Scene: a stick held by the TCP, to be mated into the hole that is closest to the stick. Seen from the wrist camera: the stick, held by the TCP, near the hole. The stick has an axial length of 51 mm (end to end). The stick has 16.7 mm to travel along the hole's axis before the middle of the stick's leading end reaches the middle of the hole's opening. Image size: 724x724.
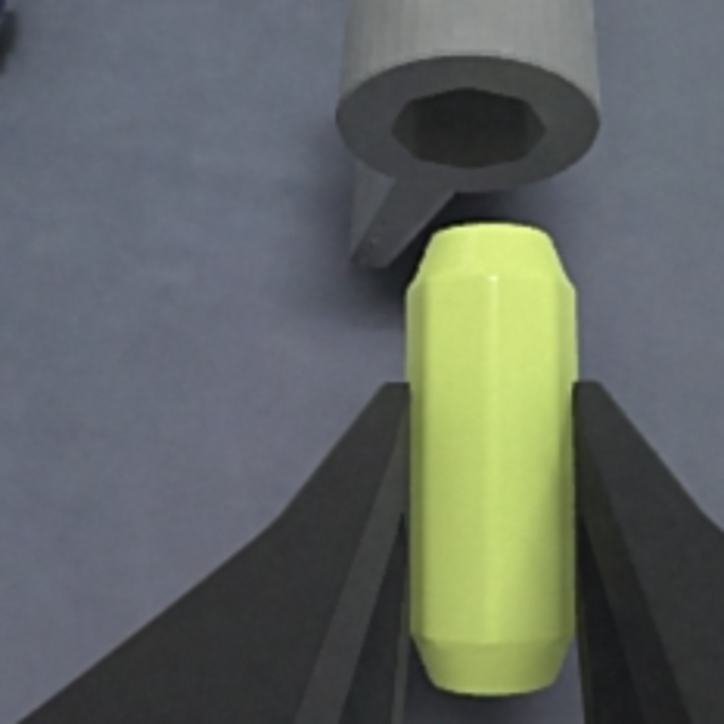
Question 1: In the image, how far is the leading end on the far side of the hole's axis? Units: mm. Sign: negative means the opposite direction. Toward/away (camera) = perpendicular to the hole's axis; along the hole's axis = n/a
-4
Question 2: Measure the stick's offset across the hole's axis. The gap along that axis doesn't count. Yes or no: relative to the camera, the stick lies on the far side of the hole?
No
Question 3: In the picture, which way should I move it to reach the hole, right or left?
left
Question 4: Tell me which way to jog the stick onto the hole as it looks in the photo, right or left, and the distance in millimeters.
Left, 3 millimeters
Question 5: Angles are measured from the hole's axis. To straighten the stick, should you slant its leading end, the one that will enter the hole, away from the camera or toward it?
away
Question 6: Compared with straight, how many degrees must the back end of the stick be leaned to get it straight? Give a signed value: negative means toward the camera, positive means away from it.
-11.9°
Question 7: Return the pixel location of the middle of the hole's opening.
x=468, y=131
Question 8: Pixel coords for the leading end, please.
x=490, y=237
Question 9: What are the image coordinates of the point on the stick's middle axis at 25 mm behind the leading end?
x=492, y=453
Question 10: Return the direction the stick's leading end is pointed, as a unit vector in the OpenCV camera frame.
[-0.01, -0.95, 0.32]
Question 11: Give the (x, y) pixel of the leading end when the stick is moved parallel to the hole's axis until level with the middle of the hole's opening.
x=490, y=115
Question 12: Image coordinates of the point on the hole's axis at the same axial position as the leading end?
x=467, y=250
